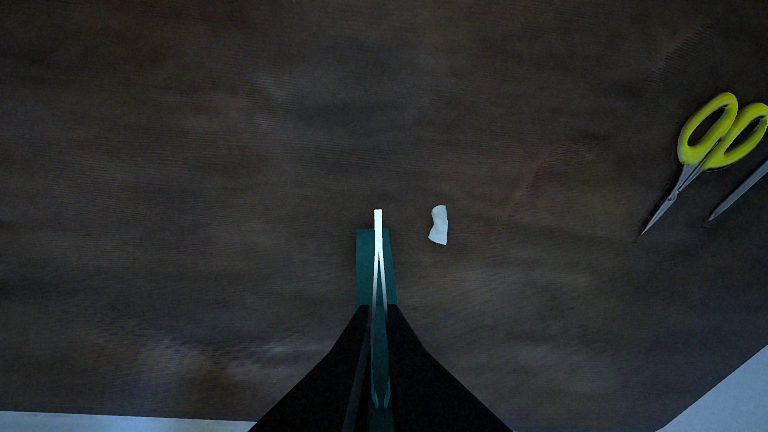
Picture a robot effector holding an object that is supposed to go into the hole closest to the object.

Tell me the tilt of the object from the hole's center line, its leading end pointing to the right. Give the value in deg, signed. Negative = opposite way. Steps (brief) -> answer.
Leading end at (381, 404)
50 mm back along its center line: (379, 300)
If it were straight, that would be at (381, 317)
The difference has a component of 2.3 px to the left
At about 3.24 px/mm, that's 2.3 / 3.24 = 0.7 mm
Its back end leans asin(0.7 / 50) = 1° that way, so its leading end points to the right
Answer: +1
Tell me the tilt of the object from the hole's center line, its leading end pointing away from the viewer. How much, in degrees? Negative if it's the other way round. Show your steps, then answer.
If it were straight, the object would be seen about 27° from end-on
It's seen about 35° from end-on
Its back end leans 35 - 27 = 8° away from the viewer, so its leading end points toward the viewer
Answer: -8
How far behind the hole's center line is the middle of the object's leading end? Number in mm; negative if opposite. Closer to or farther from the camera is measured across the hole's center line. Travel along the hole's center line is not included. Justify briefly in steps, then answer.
Leading end at (381, 404), hole at (385, 404)
Gap along the axis ≈ 7.5 mm
Pushed straight in, it lands at (381, 414)
Its miss has a component of 10.8 px toward the viewer
Scale that way ≈ 2.6 px/mm
Offset = 10.8 / 2.6 = 4.2 mm
Answer: -4.2
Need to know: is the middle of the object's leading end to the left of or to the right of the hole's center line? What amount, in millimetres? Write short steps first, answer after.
Leading end at (381, 404), hole at (385, 404)
Gap along the axis ≈ 7.5 mm
Pushed straight in, it lands at (381, 414)
Its miss has a component of 4.1 px to the left
Scale that way ≈ 2.5 px/mm
Offset = 4.1 / 2.5 = 1.6 mm
Answer: 1.6 mm left
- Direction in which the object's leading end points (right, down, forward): [0.01, 0.91, 0.42]
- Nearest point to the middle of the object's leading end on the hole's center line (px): (385, 394)
